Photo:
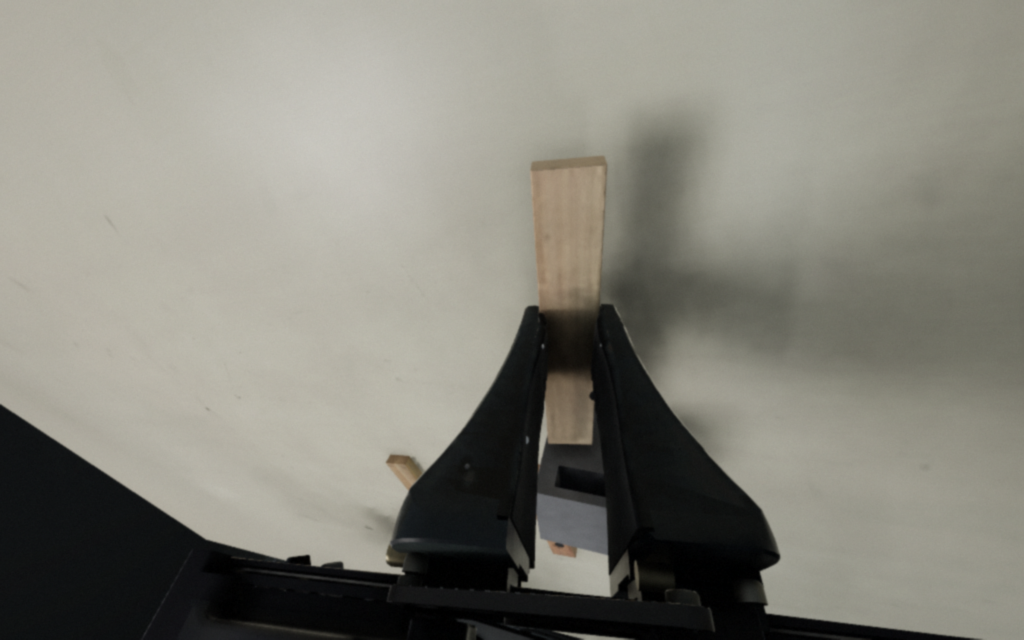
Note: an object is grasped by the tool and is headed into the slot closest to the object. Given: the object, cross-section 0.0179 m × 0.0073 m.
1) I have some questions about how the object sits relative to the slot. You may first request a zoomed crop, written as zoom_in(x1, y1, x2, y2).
zoom_in(480, 320, 720, 560)
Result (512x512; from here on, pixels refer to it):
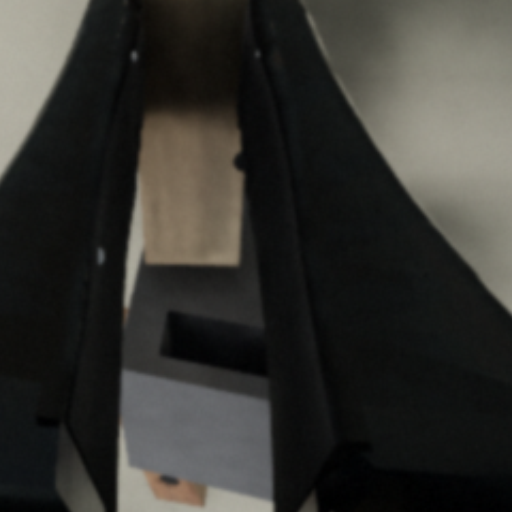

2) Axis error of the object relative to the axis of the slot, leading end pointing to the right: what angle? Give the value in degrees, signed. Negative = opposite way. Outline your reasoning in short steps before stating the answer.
Leading end at (191, 249)
50 mm back along its center line: (189, 56)
If it were straight, that would be at (182, 56)
The difference has a component of 6.9 px to the right
At about 6.45 px/mm, that's 6.9 / 6.45 = 1.1 mm
Its rear end leans asin(1.1 / 50) = 1° that way, so its leading end points to the left
So: -1

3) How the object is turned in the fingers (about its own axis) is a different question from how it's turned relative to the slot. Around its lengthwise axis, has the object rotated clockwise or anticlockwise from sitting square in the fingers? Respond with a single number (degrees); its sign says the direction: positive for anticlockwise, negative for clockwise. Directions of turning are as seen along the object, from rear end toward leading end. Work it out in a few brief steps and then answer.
Across its leading end, its midline runs from (145, 248) to (238, 250)
Square in the fingers, that would run from (145, 247) to (238, 251)
So it's rolled about 1° anticlockwise
So: 1

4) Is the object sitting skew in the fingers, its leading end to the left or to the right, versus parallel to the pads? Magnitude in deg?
Right, 1°

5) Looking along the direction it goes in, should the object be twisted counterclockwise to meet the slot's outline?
No.

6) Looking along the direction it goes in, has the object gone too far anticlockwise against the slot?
Yes

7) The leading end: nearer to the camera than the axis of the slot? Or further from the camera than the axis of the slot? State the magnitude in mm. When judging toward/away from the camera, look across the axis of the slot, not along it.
Further, 15.0 mm

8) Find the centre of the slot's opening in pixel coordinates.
(216, 342)

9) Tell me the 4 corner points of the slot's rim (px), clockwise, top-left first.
(167, 310), (274, 330), (270, 378), (158, 355)

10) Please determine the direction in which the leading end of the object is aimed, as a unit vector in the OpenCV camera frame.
[0.10, 0.79, 0.60]

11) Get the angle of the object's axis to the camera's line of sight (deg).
35°

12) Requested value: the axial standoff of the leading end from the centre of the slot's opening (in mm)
7.1 mm

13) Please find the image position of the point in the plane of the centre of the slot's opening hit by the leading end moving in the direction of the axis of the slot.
(192, 271)

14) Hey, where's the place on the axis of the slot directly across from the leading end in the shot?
(216, 321)

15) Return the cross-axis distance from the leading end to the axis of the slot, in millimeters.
15.6 mm
